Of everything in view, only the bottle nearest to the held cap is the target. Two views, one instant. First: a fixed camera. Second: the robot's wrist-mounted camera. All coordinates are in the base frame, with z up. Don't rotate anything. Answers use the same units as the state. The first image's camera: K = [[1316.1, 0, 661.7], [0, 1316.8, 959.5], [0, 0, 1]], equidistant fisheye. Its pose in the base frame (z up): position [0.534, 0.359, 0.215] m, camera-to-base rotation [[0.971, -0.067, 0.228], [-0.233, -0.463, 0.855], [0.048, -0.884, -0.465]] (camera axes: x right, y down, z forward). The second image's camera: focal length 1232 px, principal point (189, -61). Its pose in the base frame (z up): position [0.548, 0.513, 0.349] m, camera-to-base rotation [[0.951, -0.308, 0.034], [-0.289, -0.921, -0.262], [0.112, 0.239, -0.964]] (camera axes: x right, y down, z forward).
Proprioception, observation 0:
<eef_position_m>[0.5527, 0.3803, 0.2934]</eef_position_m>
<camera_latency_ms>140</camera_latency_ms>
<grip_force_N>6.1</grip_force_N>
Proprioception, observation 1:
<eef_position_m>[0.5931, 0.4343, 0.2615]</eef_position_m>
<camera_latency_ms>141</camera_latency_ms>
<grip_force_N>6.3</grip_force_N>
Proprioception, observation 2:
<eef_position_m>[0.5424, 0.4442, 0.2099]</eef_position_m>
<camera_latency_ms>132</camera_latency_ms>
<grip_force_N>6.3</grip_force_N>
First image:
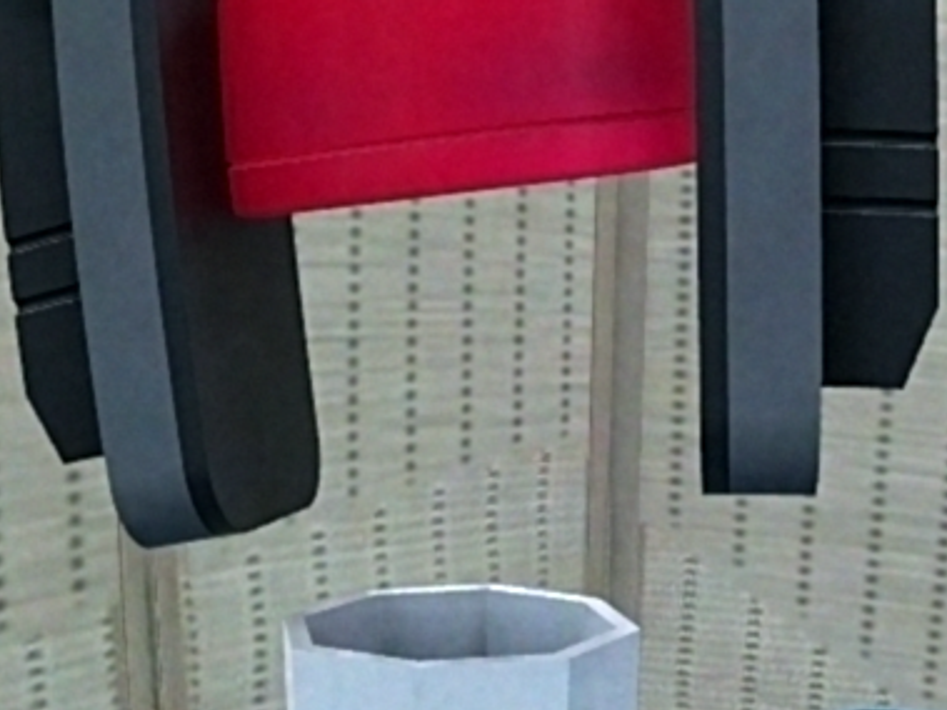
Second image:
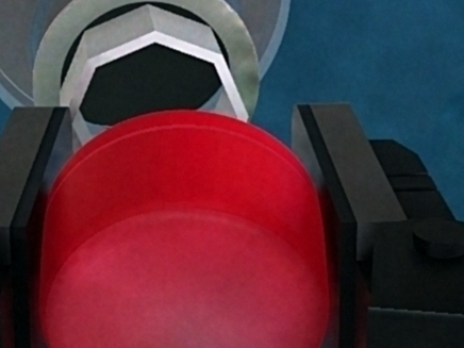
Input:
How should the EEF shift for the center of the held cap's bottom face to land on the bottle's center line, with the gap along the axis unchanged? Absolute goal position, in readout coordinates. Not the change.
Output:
[0.5420, 0.4445, 0.2099]
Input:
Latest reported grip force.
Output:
6.3 N
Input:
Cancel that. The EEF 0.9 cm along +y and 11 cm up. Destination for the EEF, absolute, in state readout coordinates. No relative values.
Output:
[0.5424, 0.4532, 0.3199]
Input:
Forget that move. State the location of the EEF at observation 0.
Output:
[0.5527, 0.3803, 0.2934]
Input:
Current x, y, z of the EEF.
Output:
[0.5424, 0.4442, 0.2099]
